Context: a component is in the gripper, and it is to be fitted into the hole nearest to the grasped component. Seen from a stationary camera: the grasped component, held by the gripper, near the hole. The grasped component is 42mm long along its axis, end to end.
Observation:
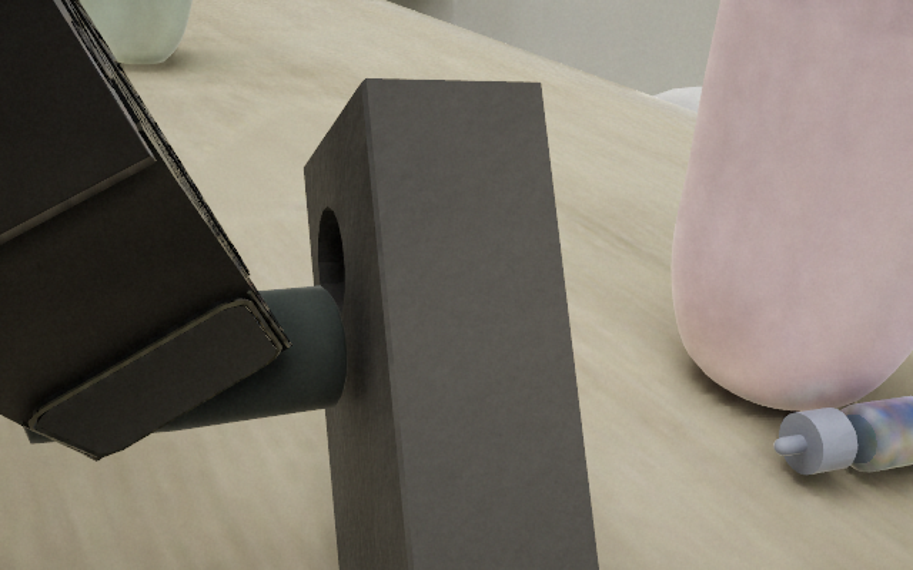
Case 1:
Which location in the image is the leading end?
(329, 346)
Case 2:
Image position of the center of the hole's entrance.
(330, 265)
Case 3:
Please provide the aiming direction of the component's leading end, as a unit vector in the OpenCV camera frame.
[0.89, -0.08, 0.46]
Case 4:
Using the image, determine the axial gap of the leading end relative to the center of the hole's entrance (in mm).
3.6
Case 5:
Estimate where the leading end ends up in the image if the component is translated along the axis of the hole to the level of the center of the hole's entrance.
(353, 344)
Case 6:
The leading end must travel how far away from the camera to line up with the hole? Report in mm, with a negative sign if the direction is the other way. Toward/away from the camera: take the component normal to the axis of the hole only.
12.0
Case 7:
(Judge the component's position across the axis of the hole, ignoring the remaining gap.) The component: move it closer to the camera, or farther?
Farther
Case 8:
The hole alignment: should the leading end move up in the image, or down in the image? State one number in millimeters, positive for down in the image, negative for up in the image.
-12.7
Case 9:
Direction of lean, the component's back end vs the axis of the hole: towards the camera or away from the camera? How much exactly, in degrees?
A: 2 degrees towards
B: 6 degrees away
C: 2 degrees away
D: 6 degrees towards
D
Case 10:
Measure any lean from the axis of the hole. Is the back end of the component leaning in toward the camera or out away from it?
toward
